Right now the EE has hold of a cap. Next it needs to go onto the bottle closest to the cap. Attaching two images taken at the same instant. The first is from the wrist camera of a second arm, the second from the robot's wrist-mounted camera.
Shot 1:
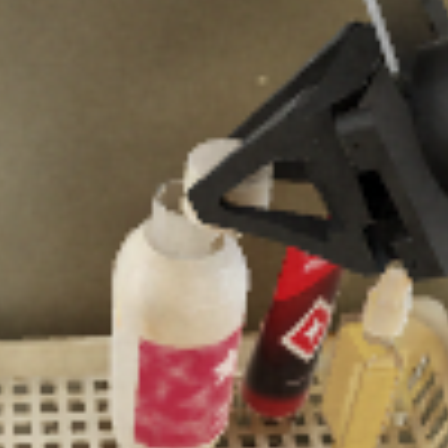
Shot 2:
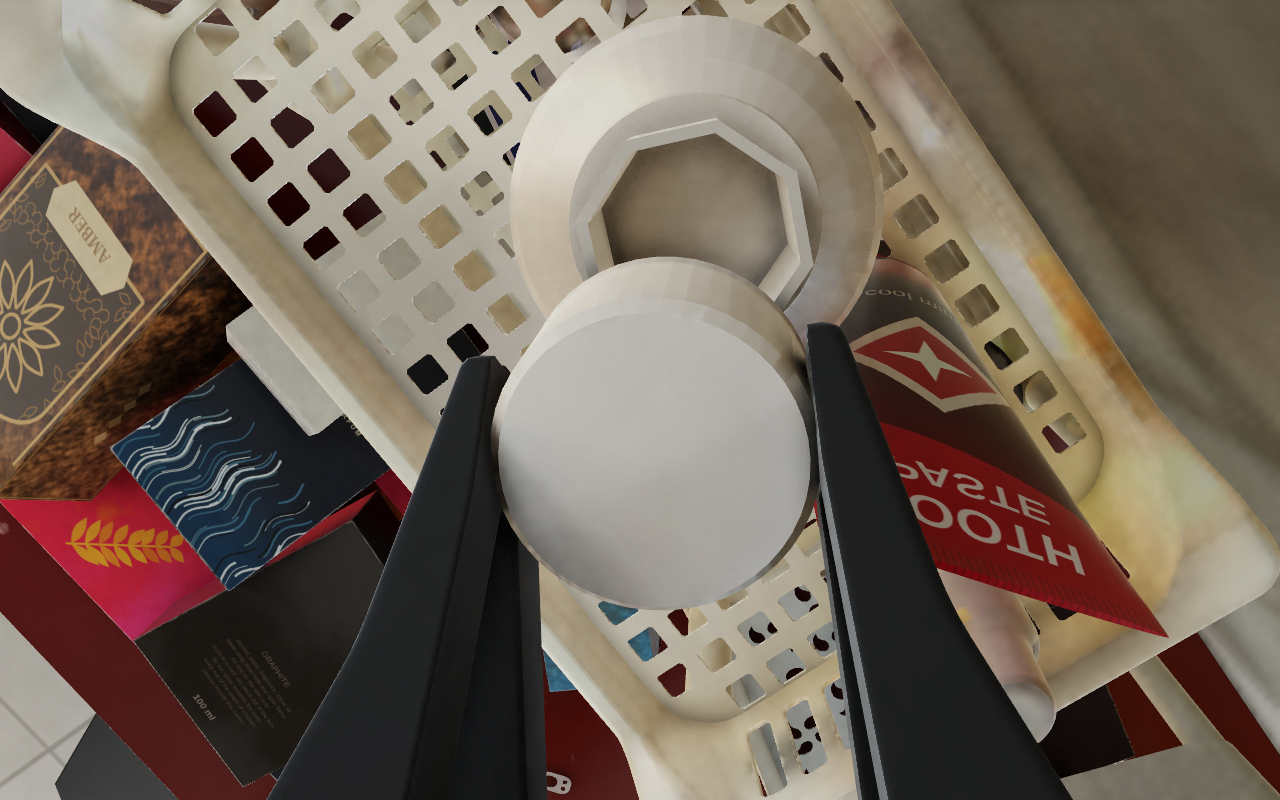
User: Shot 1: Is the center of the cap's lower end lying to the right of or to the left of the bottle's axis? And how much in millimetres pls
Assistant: Right, 15.2 mm
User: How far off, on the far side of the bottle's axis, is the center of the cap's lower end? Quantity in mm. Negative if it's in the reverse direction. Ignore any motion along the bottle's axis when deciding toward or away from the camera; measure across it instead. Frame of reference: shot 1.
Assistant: -10.0
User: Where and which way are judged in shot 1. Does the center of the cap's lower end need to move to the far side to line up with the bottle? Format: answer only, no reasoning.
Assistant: Yes
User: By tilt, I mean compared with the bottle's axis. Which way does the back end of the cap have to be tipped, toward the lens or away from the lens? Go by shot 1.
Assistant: Away from the lens
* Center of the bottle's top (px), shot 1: (188, 198)
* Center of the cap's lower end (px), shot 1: (225, 207)
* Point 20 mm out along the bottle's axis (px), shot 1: (191, 157)
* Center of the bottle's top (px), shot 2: (693, 243)
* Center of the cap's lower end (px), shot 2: (667, 400)
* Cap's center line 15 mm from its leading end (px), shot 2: (658, 442)
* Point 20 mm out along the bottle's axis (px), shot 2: (693, 268)
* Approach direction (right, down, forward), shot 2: [0.05, -0.27, 0.96]
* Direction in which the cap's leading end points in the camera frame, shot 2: [0.09, -0.29, 0.95]
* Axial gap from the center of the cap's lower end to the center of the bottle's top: 4.9 mm
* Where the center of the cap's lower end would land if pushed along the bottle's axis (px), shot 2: (668, 389)
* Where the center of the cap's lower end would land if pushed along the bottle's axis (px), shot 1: (224, 217)
